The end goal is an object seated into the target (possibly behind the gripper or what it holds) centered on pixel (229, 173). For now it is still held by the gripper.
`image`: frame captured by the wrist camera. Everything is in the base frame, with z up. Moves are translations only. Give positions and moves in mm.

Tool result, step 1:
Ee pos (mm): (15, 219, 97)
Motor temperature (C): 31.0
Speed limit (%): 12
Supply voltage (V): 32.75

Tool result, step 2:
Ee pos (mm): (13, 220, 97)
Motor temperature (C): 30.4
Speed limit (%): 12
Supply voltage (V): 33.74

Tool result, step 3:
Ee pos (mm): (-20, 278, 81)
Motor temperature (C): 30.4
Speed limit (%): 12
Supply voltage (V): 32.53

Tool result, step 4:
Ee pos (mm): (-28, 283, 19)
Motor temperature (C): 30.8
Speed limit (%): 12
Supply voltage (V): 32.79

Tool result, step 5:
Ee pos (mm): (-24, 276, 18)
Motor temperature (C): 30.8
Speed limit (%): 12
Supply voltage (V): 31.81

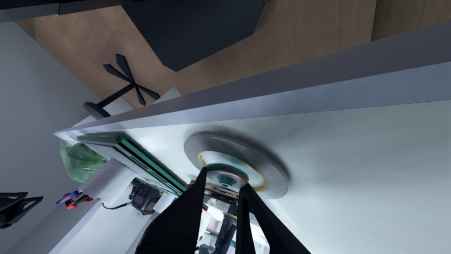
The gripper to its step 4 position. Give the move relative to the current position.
(-4, 7, 1)

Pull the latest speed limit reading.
12%
